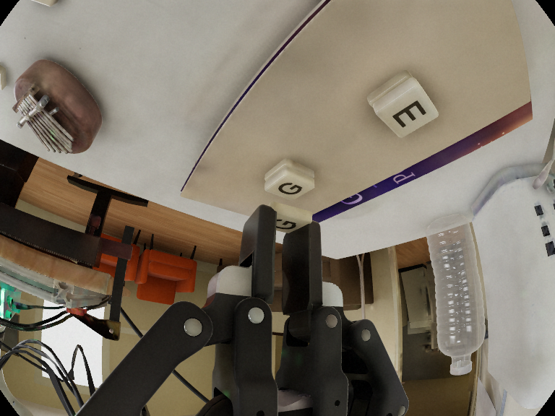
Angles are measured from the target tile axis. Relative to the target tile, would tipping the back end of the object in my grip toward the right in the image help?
Yes
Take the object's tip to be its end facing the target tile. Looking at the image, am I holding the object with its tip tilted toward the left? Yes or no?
No
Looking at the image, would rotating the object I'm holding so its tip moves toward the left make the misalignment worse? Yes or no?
No
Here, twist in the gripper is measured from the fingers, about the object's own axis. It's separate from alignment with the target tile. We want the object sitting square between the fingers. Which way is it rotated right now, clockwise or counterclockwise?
Right now it's rotated counterclockwise, by 6°.
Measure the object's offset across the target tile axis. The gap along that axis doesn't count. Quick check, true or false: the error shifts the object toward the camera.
True
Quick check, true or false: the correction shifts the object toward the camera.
False
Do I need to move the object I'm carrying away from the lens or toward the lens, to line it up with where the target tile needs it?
I need to move it away from the lens.
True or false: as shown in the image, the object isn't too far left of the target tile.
False
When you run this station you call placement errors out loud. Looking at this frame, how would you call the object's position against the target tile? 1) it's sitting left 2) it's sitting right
1
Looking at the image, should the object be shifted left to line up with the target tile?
No
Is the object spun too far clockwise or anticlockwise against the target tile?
anticlockwise
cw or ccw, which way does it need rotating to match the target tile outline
cw
